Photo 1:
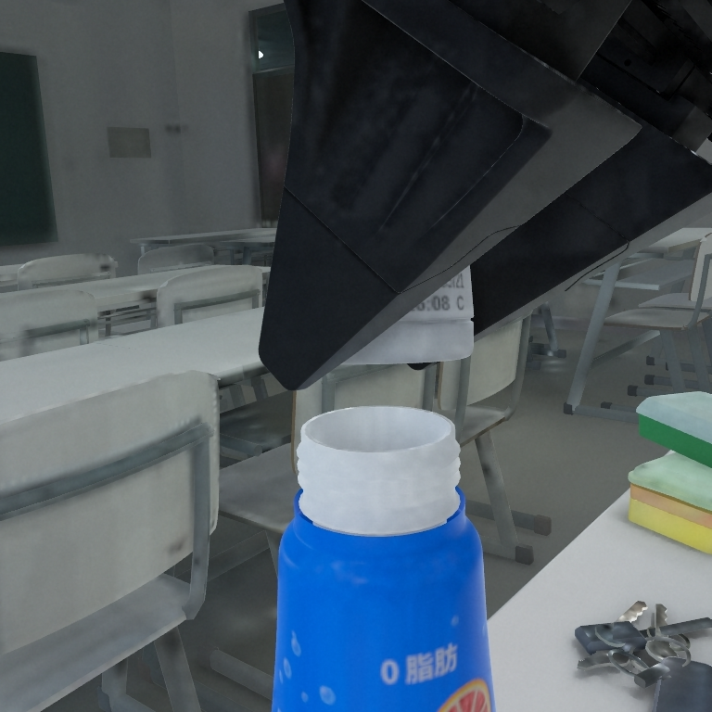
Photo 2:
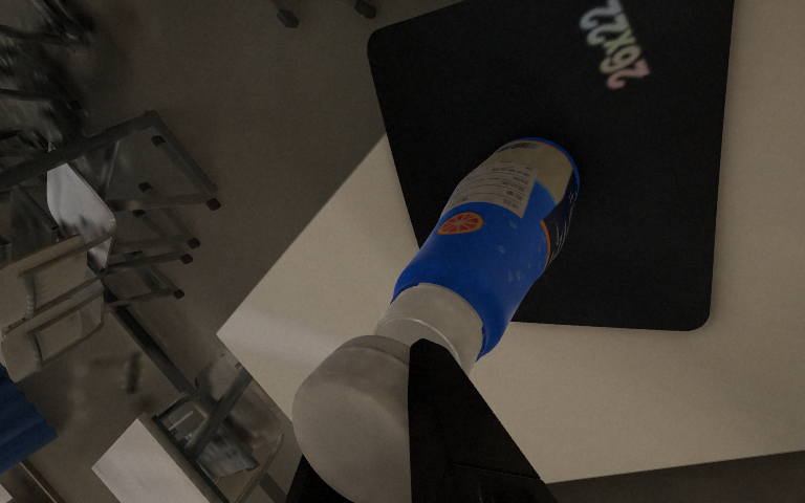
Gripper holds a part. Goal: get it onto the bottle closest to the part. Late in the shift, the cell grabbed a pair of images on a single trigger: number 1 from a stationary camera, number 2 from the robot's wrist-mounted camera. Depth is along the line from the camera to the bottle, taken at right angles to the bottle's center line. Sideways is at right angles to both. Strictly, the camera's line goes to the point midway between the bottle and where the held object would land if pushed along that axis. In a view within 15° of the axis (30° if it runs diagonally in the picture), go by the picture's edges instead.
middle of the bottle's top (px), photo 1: [377, 427]
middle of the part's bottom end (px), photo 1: [372, 357]
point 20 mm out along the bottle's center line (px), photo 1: [375, 334]
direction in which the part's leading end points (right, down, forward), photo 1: [0.02, 1.00, 0.06]
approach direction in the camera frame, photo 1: [0.02, 0.97, 0.22]
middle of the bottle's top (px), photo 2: [415, 357]
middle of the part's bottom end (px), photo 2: [389, 396]
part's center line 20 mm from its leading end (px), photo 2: [352, 446]
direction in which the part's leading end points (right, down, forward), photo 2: [0.42, -0.28, 0.86]
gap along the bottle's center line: 1.6 cm
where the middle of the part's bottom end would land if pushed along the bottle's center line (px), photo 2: [412, 361]
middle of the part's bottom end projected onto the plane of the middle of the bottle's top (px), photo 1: [373, 431]
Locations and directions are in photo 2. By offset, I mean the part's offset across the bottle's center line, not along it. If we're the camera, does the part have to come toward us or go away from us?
toward us
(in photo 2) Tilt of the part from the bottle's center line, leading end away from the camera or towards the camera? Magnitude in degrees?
away, 9.1°
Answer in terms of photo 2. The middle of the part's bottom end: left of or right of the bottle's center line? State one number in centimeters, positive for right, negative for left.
0.0
